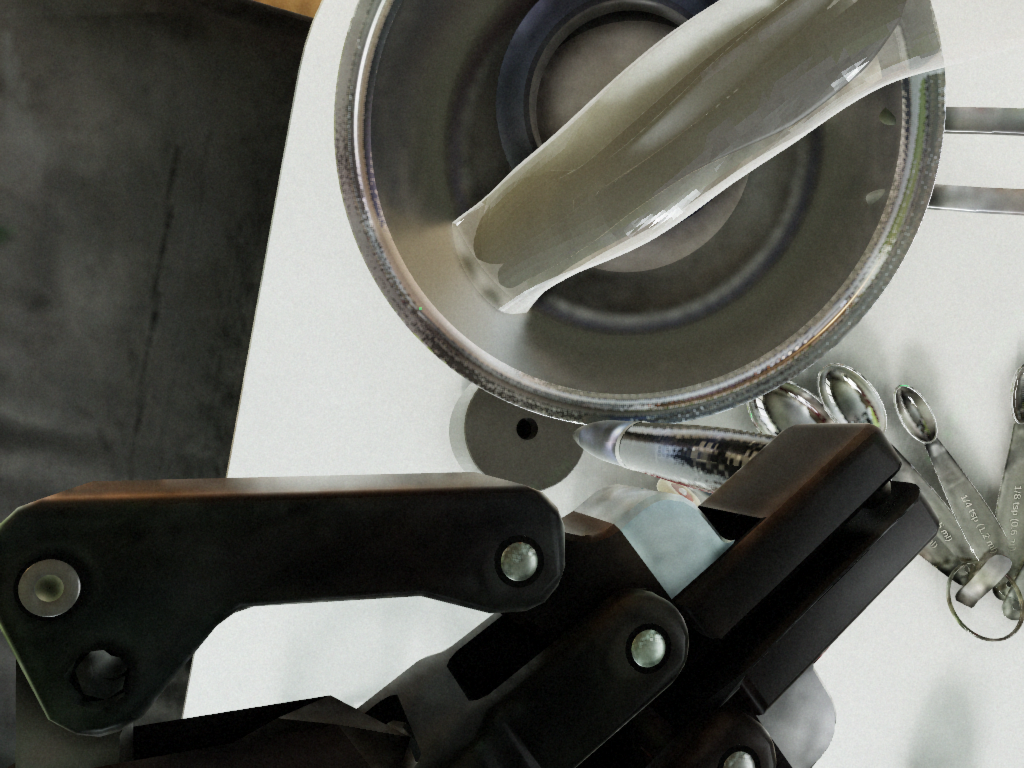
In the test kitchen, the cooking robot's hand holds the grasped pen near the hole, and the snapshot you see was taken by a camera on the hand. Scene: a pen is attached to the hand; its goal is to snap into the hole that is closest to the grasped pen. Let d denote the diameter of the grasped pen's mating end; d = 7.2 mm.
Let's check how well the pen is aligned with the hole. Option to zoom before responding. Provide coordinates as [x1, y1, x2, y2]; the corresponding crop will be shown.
[470, 350, 650, 530]
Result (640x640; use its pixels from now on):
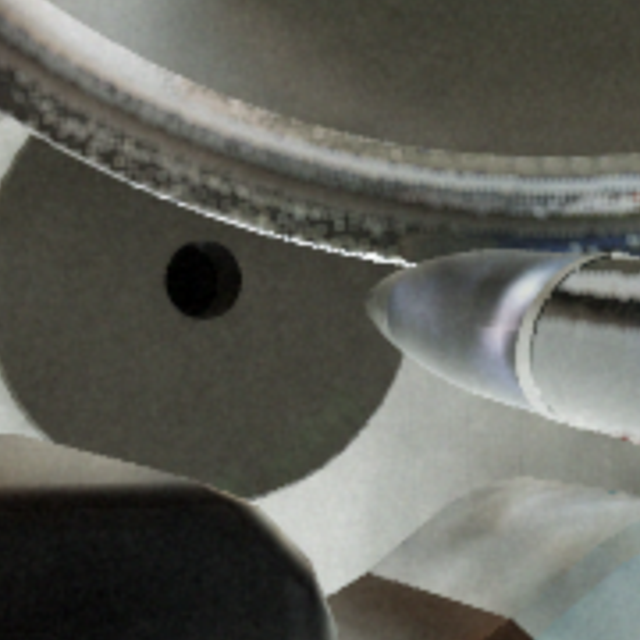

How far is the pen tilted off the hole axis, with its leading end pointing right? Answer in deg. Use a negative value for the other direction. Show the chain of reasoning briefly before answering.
Leading end at [382, 302]
50 mm back along its center line: [596, 341]
If it were straight, that would be at [616, 285]
The difference has a component of 20.6 px left
At about 13.55 px/mm, that's 20.6 / 13.55 = 1.5 mm
Its rear end leans asin(1.5 / 50) = 2° that way, so its leading end points right
Answer: 2

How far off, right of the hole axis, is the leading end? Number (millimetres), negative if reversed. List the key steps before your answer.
Leading end at [382, 302], hole at [203, 279]
Gap along the axis ≈ 75.3 mm
Pushed straight in, it lands at [162, 318]
Its miss has a component of 40.6 px left
Scale that way ≈ 8.75 px/mm
Offset = 40.6 / 8.75 = 4.6 mm
Answer: -4.6

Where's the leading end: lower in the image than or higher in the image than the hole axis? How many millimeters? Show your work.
Leading end at [382, 302], hole at [203, 279]
Gap along the axis ≈ 75.3 mm
Pushed straight in, it lands at [162, 318]
Its miss has a component of 39.0 px down in the image
Scale that way ≈ 9.06 px/mm
Offset = 39.0 / 9.06 = 4.3 mm
Answer: Lower, 4.3 mm

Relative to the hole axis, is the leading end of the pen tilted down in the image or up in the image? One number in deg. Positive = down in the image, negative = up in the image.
-4

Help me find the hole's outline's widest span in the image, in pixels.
80 px

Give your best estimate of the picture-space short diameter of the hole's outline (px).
76 px

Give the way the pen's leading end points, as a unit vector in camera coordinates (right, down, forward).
[-0.21, 0.01, 0.98]

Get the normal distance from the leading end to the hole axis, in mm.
6.3 mm

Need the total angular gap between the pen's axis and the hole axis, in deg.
5 degrees
